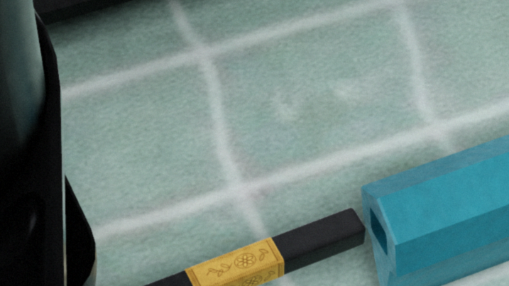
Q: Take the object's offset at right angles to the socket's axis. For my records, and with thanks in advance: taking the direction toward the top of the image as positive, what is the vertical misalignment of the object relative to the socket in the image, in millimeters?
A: +2.5 mm
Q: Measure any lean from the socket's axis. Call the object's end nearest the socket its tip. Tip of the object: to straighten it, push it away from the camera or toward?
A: Toward
